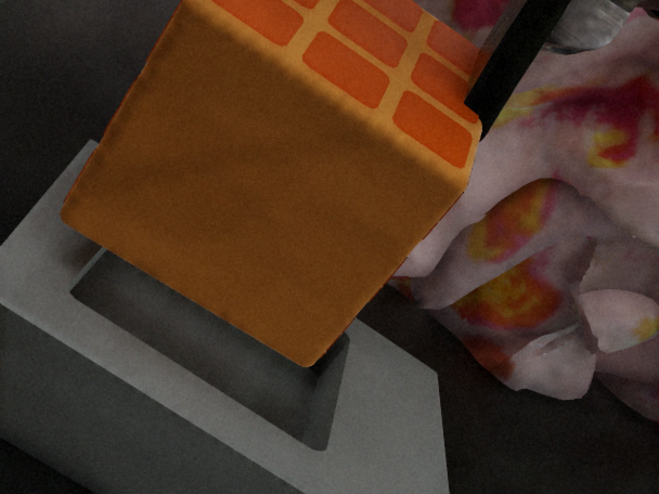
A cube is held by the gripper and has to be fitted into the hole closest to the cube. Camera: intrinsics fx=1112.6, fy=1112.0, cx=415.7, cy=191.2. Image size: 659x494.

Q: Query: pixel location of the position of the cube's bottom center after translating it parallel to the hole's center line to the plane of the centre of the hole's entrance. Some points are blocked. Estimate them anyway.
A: (188, 279)

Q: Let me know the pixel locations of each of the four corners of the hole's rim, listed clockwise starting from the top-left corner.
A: (132, 188), (348, 333), (341, 467), (66, 293)

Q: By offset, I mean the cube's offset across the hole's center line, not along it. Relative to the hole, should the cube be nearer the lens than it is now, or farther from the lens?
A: Nearer

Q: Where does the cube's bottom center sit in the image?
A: (227, 228)

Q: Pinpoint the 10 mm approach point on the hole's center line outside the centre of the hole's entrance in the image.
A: (255, 281)

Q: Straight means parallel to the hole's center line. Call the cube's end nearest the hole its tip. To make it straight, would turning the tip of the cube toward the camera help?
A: Yes

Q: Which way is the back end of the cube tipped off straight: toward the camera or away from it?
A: The back end is tipped toward the camera.

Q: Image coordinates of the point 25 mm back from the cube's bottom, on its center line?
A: (290, 147)

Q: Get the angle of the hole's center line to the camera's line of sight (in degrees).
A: 65

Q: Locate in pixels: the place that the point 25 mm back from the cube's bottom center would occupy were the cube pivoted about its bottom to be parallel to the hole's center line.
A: (298, 137)

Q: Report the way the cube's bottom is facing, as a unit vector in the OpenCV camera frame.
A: [-0.58, 0.65, 0.48]

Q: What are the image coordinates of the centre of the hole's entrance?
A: (227, 316)
